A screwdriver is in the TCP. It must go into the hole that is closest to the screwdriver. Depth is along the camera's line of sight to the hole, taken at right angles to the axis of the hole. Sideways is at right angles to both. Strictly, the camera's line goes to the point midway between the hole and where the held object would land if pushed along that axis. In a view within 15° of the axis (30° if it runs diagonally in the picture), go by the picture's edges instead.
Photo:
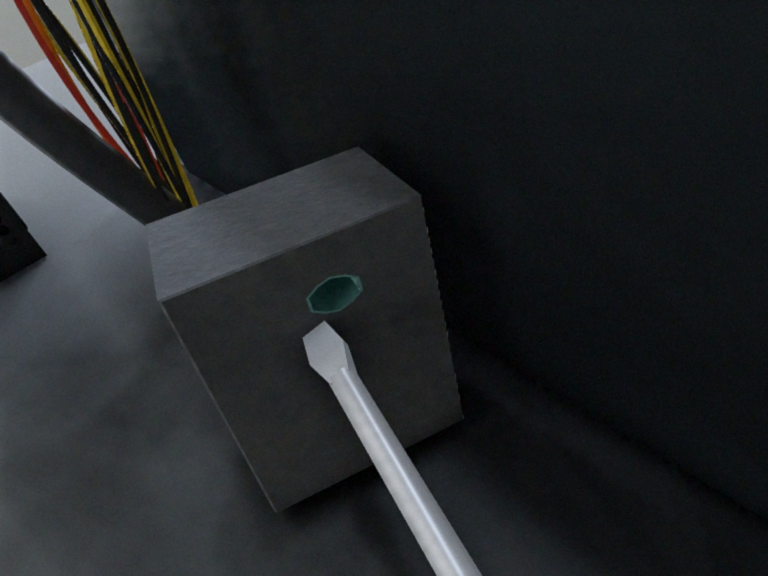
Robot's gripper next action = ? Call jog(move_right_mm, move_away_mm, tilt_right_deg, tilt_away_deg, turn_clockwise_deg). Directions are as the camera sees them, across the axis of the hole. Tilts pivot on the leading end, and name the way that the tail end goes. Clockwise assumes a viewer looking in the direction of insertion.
jog(6.7, -4.2, -1, -10, 0)

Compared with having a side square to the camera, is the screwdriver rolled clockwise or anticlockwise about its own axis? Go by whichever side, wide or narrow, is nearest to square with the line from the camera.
Anticlockwise

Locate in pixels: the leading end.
(314,330)

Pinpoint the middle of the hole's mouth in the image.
(334,294)

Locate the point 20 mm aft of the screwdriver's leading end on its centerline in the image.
(359,406)

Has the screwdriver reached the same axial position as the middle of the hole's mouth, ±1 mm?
Yes

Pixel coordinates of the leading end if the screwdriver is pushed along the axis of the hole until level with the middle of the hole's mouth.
(313,328)

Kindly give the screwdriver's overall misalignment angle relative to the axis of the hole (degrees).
10°
